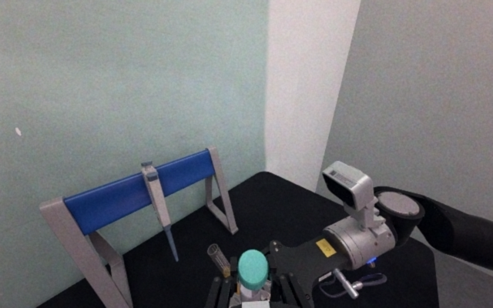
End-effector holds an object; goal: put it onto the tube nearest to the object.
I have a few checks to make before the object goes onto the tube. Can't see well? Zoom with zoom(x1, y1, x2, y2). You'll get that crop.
zoom(200, 208, 300, 308)
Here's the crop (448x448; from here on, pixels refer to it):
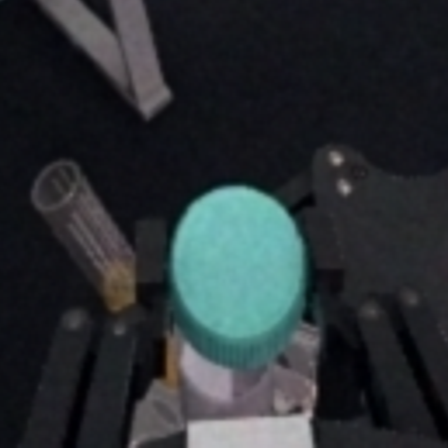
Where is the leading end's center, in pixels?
(236, 281)
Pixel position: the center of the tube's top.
(224, 336)
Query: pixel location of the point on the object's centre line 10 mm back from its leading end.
(237, 263)
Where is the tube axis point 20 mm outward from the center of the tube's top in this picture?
(223, 297)
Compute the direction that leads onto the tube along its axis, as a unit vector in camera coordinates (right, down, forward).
[0.02, 0.89, 0.45]
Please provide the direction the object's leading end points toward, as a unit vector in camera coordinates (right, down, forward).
[0.01, 0.85, 0.53]
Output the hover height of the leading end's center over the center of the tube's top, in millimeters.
29.2
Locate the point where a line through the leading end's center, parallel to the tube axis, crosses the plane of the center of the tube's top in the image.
(236, 339)
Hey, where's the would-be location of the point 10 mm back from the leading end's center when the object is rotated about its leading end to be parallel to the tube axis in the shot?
(236, 259)
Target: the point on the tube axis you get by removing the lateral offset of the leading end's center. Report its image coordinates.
(223, 278)
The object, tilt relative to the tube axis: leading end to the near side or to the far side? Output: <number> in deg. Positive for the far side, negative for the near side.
6
